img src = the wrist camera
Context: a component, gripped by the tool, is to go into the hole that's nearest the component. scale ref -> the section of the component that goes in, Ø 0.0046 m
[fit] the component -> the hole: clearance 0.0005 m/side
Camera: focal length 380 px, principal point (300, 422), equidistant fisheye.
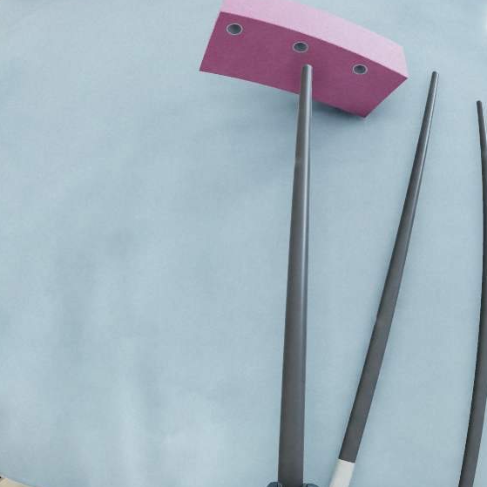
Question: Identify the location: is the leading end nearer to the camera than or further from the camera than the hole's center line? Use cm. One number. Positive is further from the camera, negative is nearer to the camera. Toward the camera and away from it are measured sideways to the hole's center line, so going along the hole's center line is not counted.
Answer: +0.3
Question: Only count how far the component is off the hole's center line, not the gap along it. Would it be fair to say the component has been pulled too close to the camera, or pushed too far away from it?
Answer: pushed
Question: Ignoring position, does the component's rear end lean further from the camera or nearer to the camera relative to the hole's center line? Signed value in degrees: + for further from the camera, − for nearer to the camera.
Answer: -4
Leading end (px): (306, 66)
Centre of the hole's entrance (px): (300, 47)
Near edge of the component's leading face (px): (307, 63)
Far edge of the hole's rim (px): (300, 51)
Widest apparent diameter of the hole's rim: 13 px
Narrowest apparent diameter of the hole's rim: 9 px
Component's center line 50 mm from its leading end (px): (303, 144)
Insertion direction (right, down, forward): [0.03, -1.00, -0.04]
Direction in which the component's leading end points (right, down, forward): [0.03, -1.00, 0.03]
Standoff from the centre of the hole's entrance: 1.2 cm
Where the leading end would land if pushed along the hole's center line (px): (307, 51)
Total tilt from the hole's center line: 4°
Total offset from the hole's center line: 0.4 cm
